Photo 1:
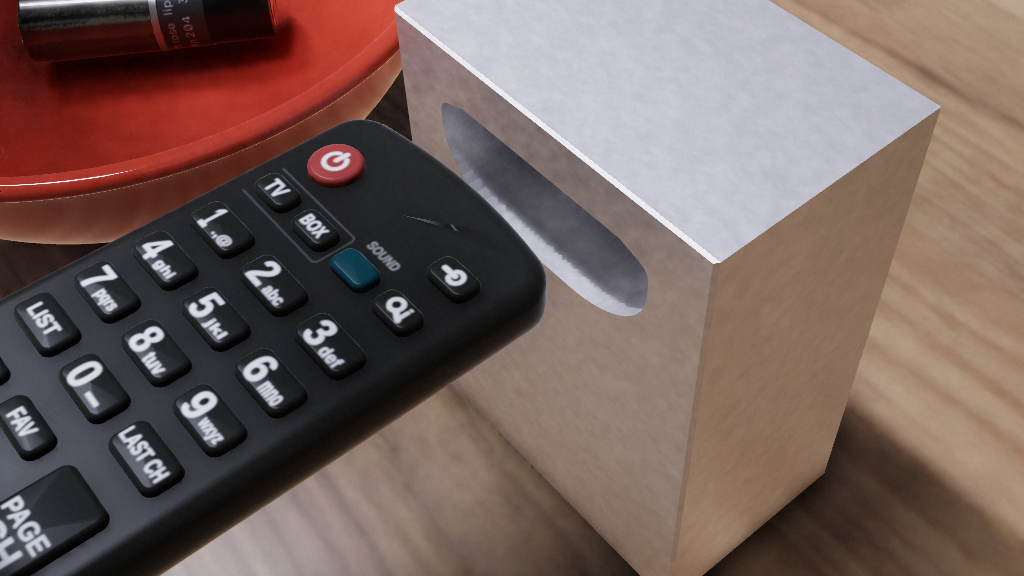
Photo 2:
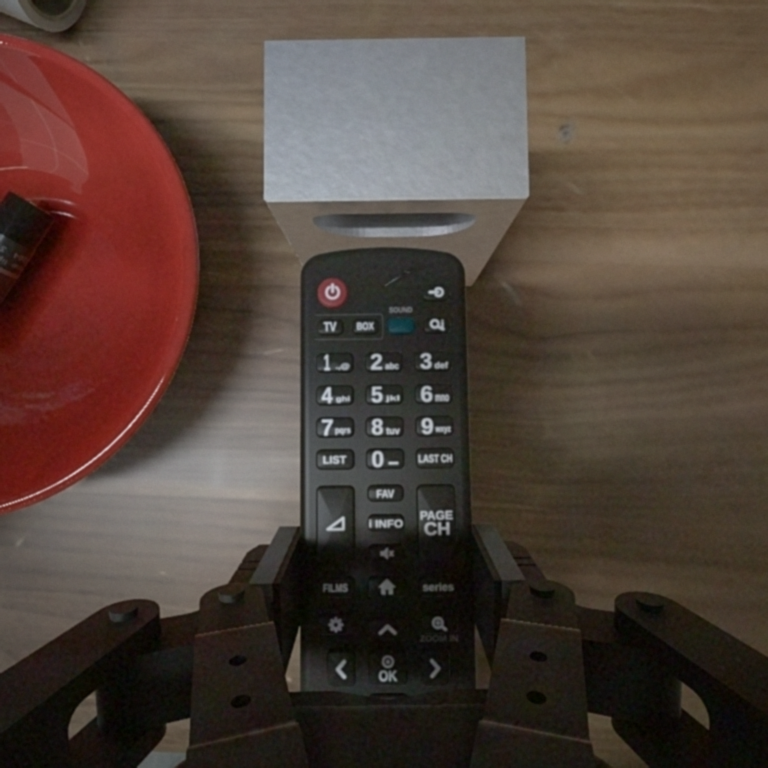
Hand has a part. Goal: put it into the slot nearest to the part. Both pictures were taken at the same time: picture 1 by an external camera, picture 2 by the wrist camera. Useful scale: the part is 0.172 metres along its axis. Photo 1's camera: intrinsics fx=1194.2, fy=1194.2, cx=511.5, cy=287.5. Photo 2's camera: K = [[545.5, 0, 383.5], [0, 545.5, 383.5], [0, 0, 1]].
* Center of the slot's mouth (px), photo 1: [538, 217]
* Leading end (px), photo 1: [472, 207]
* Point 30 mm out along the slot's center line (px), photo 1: [372, 322]
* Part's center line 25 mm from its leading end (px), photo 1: [327, 298]
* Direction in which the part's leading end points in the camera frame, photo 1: [0.77, -0.52, 0.38]
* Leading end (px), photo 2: [382, 251]
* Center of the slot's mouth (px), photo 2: [394, 225]
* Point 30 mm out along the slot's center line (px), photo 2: [395, 328]
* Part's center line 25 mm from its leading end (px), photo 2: [383, 340]
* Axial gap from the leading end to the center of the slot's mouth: 9.2 mm
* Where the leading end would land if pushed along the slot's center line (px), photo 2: [382, 218]
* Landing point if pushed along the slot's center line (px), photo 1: [522, 177]
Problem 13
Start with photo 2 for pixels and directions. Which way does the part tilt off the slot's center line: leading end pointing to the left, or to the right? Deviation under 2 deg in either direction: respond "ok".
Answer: ok
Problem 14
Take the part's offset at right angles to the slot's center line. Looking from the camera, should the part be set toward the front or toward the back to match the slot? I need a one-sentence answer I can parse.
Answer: It should be set toward the back.
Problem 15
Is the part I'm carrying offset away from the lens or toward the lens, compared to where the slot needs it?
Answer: It's offset toward the lens.
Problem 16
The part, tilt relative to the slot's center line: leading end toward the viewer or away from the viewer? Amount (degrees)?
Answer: 1 deg toward
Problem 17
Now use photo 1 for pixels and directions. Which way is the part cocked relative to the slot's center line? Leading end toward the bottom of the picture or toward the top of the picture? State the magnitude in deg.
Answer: 1 deg up
